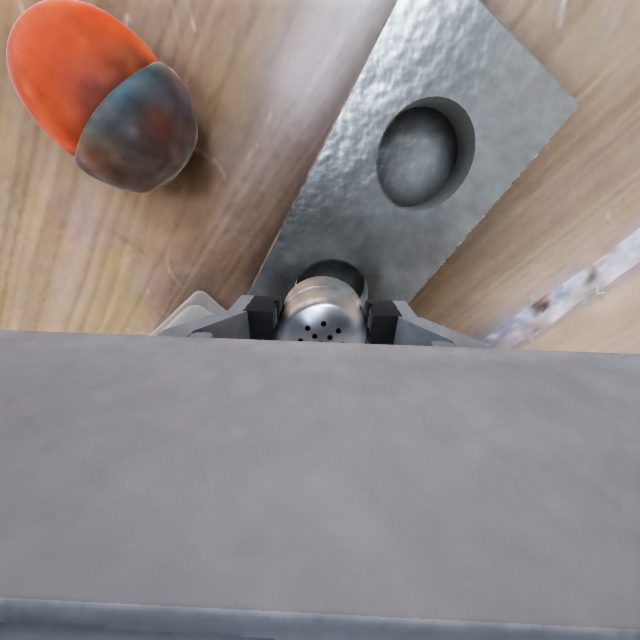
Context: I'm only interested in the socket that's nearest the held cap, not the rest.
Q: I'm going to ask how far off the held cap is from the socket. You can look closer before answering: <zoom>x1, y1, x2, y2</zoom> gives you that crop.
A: <zoom>260, 250, 400, 390</zoom>
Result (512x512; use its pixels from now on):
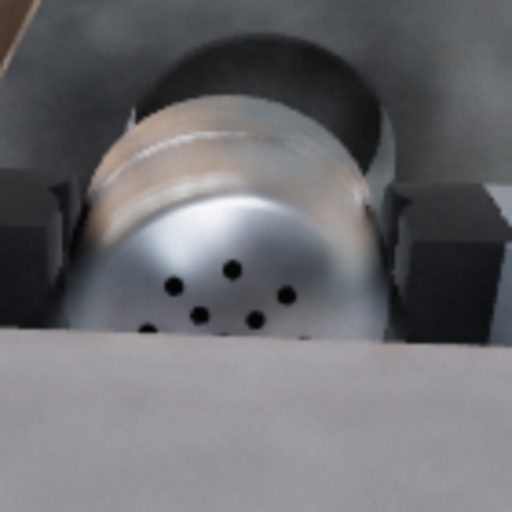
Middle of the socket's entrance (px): (258, 167)
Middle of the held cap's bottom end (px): (228, 238)
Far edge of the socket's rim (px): (255, 283)
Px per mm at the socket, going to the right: 8.1
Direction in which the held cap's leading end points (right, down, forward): [0.02, -0.43, 0.90]
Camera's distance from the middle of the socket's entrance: 11.6 cm
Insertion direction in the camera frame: [0.03, -0.49, 0.87]
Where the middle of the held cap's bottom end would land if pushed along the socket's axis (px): (230, 184)
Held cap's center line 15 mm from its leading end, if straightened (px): (224, 311)
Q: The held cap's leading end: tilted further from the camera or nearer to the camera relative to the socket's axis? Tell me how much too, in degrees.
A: Further, 4°
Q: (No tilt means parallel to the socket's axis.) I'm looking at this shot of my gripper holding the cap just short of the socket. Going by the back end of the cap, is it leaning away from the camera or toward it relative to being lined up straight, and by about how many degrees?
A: Toward the camera, 4°
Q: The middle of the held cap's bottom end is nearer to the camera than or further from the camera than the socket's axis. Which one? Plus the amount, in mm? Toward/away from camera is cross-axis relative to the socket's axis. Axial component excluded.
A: Further, 2.4 mm
